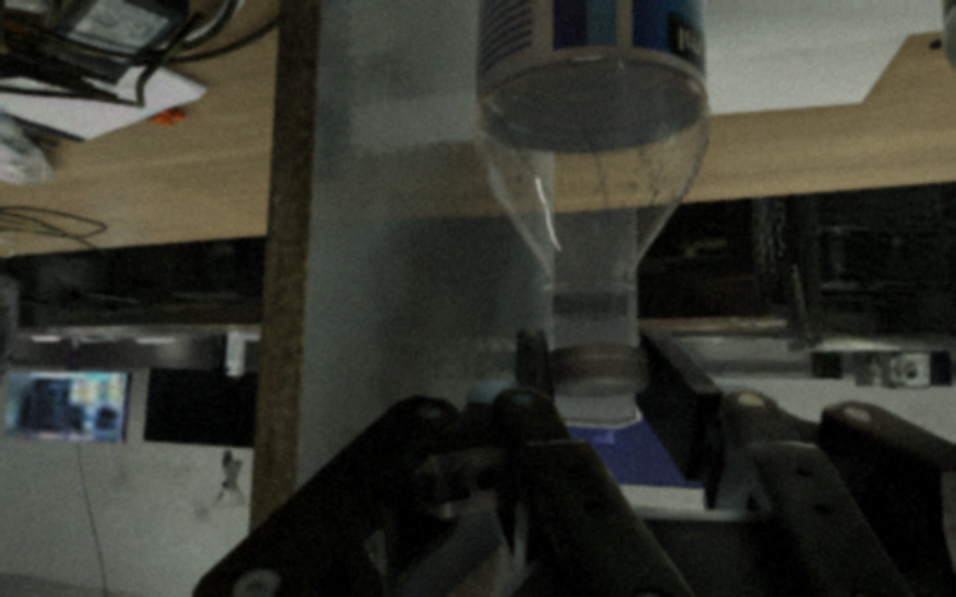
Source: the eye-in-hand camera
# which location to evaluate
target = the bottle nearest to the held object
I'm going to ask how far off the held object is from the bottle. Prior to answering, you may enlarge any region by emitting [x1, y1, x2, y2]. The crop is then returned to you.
[480, 270, 670, 460]
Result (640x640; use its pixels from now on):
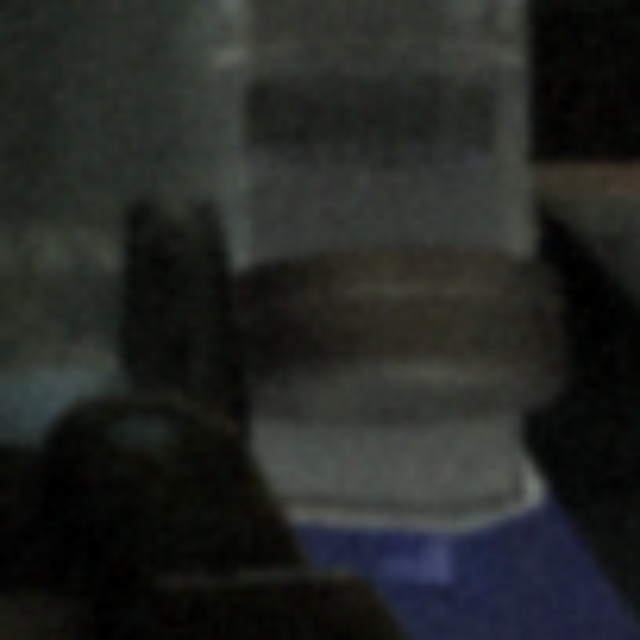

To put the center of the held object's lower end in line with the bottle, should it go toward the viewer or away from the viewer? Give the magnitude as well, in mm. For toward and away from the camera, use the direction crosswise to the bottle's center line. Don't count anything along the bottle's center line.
Can't tell exactly from this view: somewhere between 9.0 mm toward and 14.0 mm away. A closer look or another angle would help.

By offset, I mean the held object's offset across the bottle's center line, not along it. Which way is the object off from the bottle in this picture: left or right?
right

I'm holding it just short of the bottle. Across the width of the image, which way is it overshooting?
To the right.

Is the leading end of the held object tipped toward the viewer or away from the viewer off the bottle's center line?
away

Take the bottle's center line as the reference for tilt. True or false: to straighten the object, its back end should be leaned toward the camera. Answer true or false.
false

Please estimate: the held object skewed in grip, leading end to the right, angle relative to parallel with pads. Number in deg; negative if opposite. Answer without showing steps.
-1

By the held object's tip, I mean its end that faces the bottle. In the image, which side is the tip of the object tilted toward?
Left

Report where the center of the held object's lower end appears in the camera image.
[386, 283]

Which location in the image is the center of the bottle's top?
[365, 157]

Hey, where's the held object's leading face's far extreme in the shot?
[387, 314]

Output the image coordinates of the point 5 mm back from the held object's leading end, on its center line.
[390, 346]

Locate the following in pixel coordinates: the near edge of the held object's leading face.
[385, 246]

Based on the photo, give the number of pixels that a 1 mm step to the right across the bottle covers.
12.2

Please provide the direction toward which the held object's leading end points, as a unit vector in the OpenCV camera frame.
[-0.01, -0.96, 0.29]

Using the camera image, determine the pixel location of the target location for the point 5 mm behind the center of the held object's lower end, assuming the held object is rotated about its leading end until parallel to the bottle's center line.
[386, 347]

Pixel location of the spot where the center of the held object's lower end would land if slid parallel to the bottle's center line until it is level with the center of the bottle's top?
[385, 145]
